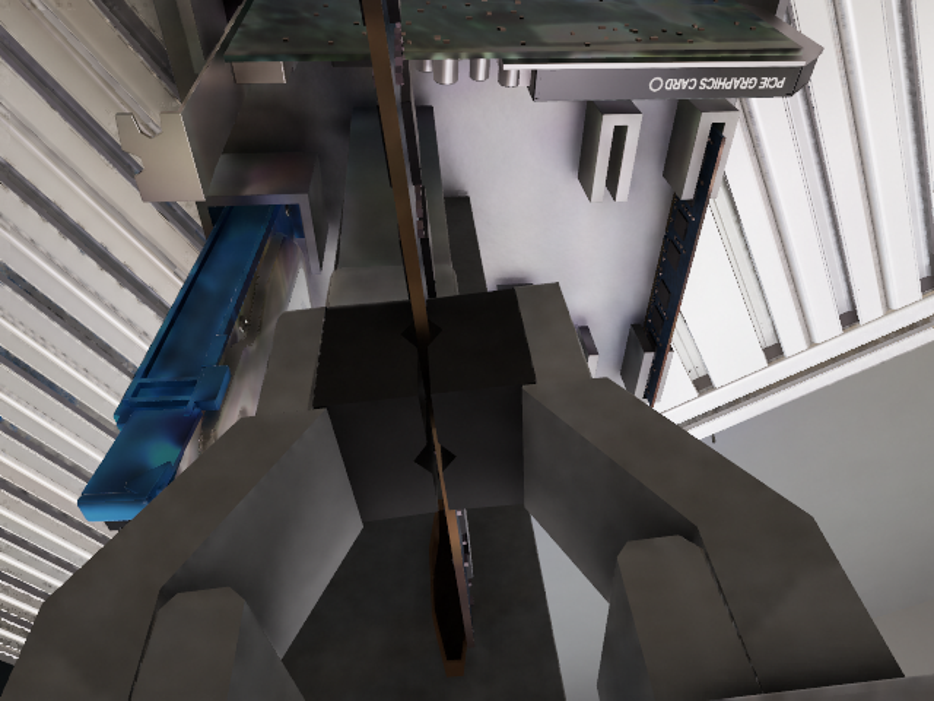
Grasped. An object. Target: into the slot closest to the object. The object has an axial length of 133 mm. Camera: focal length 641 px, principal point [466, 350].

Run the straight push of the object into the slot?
Not yet. Tilt the object's back end 5° right and 3° away from the camera, pivoting on its leading end. Shift the object 3 mm left and 1 mm away from the camera. Then guide it straight in.
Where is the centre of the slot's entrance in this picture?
[449, 577]
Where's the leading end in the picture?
[464, 571]
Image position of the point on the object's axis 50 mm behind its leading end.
[439, 397]
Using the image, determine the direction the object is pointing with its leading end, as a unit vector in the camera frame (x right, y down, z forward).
[0.07, 0.74, 0.67]
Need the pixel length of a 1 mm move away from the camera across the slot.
4.5
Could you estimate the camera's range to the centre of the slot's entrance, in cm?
13.9 cm
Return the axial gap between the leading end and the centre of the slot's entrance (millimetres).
4 mm
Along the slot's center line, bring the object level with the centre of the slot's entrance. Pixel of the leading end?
[464, 582]
